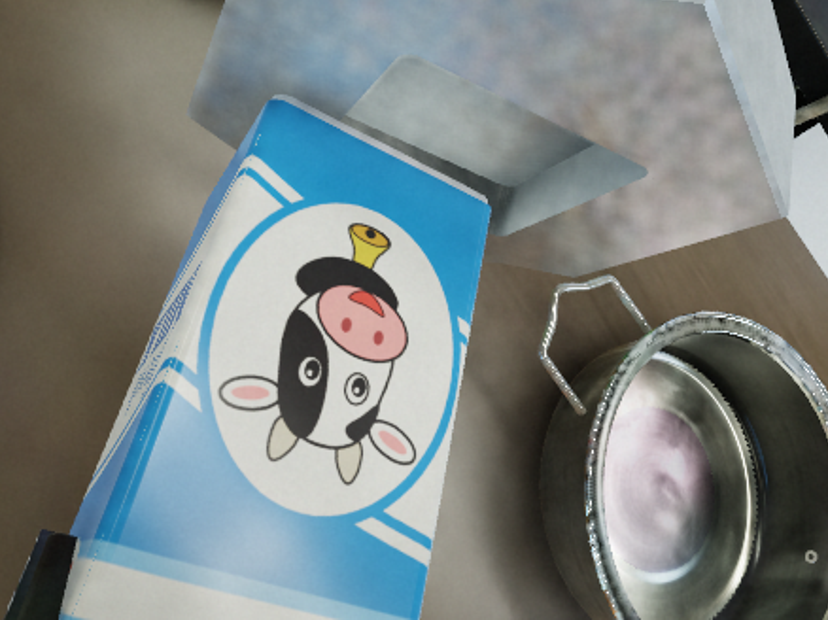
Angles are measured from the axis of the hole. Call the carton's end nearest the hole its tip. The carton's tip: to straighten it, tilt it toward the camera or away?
Toward, by 10°.
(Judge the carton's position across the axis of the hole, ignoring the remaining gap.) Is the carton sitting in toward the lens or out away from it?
out
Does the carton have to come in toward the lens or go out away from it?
in
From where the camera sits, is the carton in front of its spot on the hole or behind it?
behind
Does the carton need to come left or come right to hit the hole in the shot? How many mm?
Right, 18 mm
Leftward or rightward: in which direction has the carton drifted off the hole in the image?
Leftward
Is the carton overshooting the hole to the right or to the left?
left
